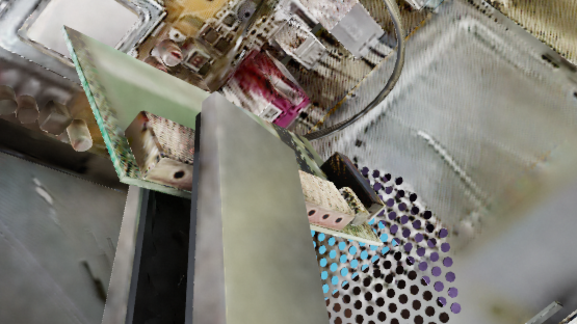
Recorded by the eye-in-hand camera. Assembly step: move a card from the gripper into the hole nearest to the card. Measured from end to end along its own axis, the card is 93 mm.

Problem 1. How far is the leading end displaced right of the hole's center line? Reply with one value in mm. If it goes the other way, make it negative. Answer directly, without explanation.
5.0
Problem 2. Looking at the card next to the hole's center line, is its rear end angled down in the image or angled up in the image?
Down
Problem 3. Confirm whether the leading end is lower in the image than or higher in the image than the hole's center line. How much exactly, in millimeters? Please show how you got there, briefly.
Leading end at [349, 180], hole at [409, 193]
Gap along the axis ≈ 66.3 mm
Pushed straight in, it lands at [424, 224]
Its miss has a component of 32.8 px down in the image
Scale that way ≈ 2.3 px/mm
Offset = 32.8 / 2.3 = 14.3 mm
Final answer: Lower, 14.3 mm
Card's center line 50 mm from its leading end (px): [247, 139]
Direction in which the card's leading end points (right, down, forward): [0.62, 0.25, 0.75]
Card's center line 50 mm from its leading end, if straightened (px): [255, 125]
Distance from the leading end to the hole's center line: 15.1 mm
